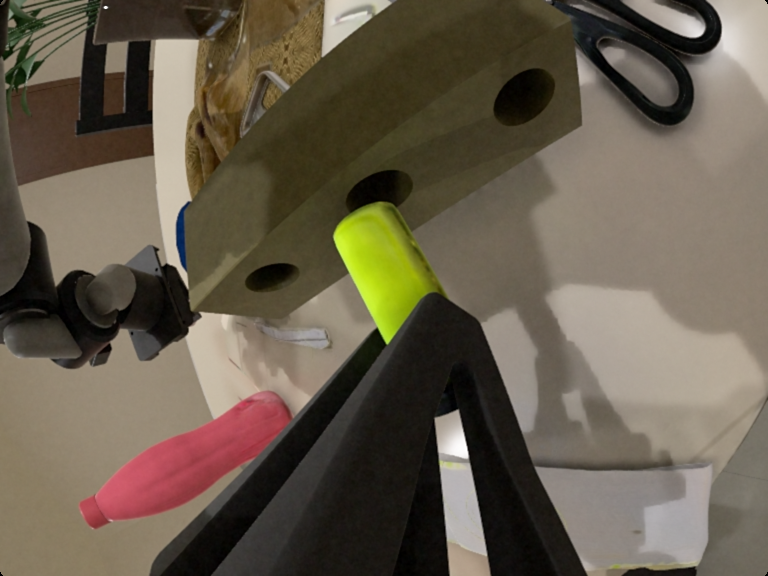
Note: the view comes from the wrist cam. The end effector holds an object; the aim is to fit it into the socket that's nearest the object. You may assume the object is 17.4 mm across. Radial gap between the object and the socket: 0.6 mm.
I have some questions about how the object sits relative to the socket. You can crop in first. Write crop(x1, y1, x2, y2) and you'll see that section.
crop(160, 120, 540, 500)
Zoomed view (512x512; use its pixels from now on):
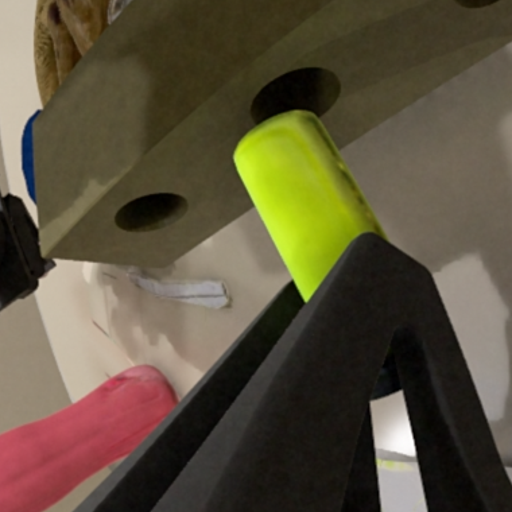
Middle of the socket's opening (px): x=296, y=101
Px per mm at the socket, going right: 5.2

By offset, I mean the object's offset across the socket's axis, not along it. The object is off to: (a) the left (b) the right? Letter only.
a

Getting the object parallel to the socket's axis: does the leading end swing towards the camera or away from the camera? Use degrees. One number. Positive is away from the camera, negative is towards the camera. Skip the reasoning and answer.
9.6

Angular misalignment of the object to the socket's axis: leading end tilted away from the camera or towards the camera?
Towards
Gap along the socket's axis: 6.6 mm
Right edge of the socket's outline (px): x=340, y=83

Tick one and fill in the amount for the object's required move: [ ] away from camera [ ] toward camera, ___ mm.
Away from camera, 2.0 mm

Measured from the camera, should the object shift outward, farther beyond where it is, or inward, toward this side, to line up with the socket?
Outward
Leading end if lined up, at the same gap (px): x=308, y=127
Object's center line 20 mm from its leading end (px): x=326, y=231

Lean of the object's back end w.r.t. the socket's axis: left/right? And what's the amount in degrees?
5.8° right

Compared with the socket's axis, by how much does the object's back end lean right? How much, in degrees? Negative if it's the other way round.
5.8
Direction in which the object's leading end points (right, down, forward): [-0.46, -0.87, 0.19]
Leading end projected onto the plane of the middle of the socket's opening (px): x=263, y=109
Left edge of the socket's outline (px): x=252, y=120
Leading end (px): x=273, y=135
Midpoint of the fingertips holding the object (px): x=355, y=274
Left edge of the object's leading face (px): x=233, y=158
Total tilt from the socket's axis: 11.2°
